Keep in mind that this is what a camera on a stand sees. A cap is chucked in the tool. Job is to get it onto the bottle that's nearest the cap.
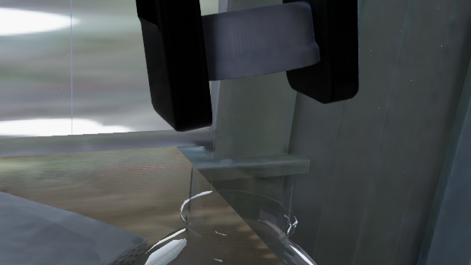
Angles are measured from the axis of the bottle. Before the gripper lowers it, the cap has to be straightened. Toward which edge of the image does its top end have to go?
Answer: Right

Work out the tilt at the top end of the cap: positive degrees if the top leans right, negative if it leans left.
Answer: -14°

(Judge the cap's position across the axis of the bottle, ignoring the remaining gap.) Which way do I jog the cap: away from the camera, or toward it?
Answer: away

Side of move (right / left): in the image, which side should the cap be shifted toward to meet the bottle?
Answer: Right

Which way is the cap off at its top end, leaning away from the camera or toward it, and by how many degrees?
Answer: Away from the camera, 8°
